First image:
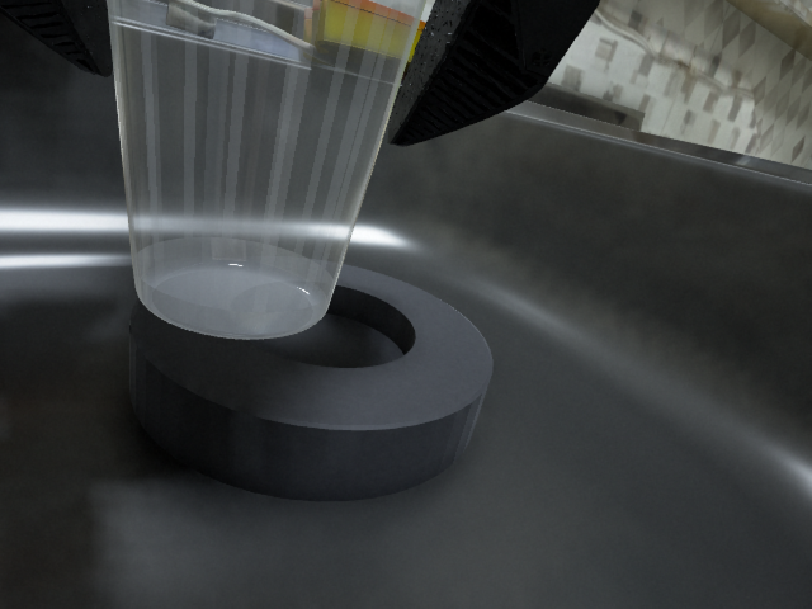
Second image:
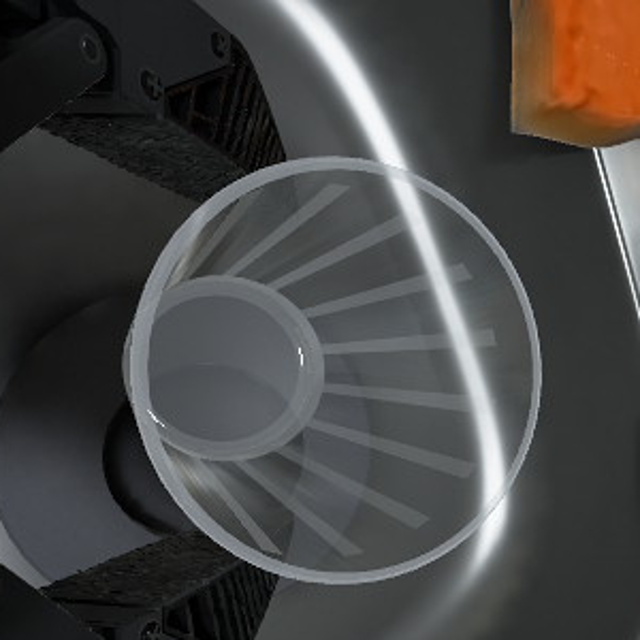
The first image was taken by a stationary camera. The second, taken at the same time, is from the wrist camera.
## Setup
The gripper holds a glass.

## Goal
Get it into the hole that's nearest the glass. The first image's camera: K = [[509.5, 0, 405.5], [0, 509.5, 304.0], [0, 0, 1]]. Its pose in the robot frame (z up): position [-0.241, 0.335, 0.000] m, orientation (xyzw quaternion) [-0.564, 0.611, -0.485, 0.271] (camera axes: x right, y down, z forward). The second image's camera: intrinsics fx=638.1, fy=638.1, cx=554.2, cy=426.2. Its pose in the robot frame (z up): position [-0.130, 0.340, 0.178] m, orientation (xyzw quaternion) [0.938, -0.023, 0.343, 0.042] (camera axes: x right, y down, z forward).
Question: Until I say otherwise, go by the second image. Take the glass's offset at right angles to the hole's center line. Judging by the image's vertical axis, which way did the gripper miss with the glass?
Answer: Up

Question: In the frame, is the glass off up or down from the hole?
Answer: up

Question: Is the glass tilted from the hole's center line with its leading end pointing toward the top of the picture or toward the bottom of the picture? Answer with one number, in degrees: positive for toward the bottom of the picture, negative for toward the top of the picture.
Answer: -1
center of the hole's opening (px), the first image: (325, 318)
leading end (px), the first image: (236, 300)
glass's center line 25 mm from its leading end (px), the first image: (244, 232)
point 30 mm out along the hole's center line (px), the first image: (339, 238)
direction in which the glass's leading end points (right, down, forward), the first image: [-0.23, 0.90, 0.37]
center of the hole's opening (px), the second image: (212, 454)
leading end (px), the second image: (224, 369)
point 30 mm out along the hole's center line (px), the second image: (233, 463)
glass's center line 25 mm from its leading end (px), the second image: (243, 370)
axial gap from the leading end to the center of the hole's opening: 0.0007 m
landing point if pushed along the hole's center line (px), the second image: (224, 369)
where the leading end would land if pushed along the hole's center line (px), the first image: (236, 302)
